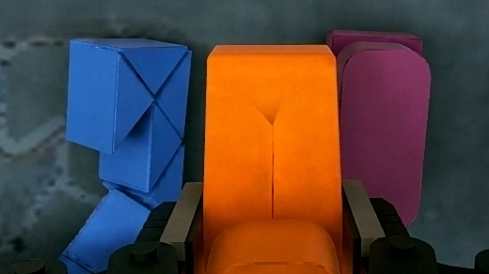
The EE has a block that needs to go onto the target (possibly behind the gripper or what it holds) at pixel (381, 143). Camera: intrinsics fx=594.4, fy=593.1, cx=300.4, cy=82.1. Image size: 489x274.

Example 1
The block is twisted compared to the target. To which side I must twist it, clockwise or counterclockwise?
Clockwise
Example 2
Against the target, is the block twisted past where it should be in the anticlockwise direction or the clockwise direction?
anticlockwise
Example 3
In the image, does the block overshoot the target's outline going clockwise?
No.
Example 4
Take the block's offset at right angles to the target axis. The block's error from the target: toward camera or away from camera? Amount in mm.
Toward camera, 14 mm.
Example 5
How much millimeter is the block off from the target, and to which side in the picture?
32 mm to the left
